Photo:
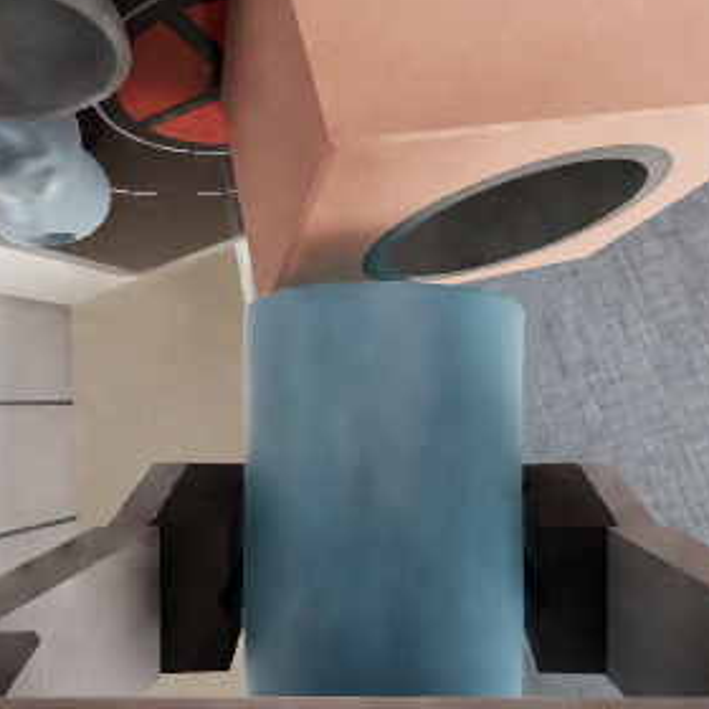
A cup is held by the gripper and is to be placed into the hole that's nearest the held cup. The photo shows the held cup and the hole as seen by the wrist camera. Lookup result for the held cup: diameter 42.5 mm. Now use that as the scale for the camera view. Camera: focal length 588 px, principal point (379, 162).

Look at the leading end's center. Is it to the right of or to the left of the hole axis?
left
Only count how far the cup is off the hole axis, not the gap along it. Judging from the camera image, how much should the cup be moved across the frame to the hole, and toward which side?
24.3 mm toward the right
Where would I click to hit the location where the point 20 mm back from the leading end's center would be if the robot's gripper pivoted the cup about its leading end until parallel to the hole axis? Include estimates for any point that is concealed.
(420, 452)
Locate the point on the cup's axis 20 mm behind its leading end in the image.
(383, 457)
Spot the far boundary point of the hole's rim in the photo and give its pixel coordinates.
(511, 258)
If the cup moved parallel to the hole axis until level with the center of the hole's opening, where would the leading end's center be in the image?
(370, 267)
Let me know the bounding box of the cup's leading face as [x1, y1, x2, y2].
[244, 280, 522, 336]
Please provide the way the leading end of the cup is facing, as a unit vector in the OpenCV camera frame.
[0.00, -0.90, 0.43]
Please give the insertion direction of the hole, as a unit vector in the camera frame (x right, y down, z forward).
[-0.26, -0.87, 0.42]
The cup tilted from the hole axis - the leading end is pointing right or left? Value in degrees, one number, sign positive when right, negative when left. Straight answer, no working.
15
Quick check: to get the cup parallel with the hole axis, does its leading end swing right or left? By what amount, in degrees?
15° left
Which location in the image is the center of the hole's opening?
(514, 226)
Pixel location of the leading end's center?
(383, 314)
